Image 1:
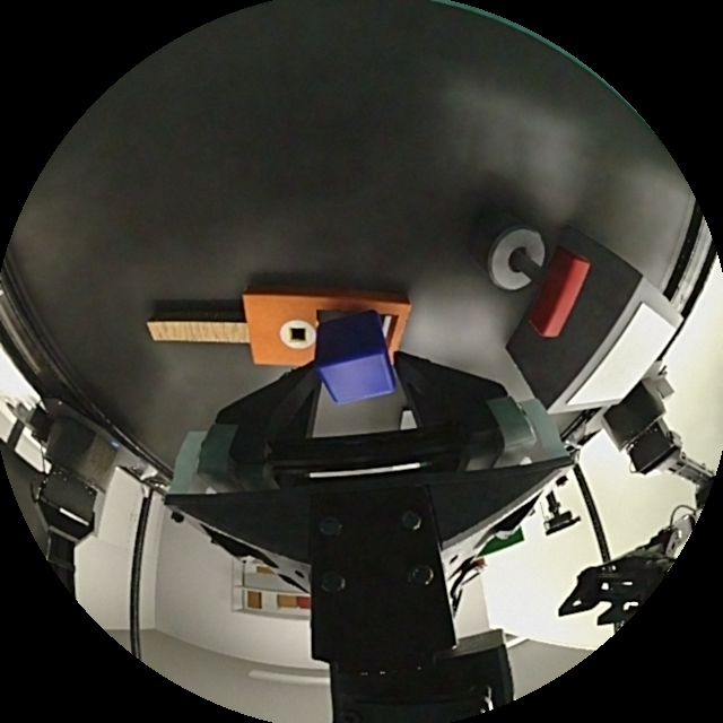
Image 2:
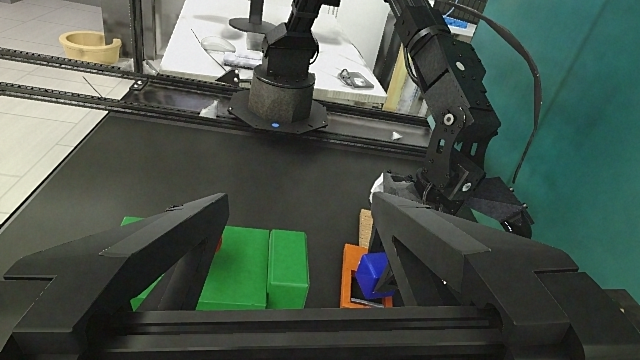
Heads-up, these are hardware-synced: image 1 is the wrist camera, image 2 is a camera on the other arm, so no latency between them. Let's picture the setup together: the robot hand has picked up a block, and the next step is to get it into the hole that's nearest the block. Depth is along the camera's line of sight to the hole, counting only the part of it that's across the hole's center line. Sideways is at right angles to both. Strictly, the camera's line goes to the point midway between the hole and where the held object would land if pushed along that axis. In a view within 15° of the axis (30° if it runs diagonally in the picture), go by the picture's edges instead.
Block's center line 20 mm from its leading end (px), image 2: (377, 275)
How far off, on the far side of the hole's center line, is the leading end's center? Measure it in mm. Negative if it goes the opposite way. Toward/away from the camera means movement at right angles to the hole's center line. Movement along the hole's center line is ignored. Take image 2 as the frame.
+3.1
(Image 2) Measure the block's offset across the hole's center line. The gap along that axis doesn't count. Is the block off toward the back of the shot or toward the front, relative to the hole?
Toward the back
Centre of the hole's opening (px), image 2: (367, 288)
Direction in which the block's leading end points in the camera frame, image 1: [-0.09, -0.69, 0.72]
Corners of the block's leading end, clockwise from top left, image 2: (354, 275), (380, 273), (392, 297), (365, 300)
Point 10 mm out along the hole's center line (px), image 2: (369, 283)
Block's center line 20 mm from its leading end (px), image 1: (355, 356)
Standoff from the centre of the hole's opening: 5.2 mm
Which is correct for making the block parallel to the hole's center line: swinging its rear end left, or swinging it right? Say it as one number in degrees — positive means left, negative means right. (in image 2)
+1
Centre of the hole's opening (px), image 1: (354, 337)
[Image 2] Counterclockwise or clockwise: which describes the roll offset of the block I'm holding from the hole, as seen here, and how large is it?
Counterclockwise, 22°.
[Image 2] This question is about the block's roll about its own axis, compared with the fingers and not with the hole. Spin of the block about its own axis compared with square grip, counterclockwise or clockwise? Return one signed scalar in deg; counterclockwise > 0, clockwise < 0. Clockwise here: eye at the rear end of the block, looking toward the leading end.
+11
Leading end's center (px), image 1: (353, 336)
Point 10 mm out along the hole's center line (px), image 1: (355, 347)
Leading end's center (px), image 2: (373, 286)
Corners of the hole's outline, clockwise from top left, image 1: (316, 309), (398, 315), (385, 361), (314, 358)
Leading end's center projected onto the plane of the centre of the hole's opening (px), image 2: (372, 288)
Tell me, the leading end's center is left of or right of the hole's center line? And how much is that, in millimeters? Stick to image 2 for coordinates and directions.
4.9 mm right
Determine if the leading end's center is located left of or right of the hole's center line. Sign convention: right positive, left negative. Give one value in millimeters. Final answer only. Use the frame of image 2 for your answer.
+4.9
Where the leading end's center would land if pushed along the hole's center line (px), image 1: (352, 331)
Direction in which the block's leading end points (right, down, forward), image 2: [-0.21, 0.81, 0.55]
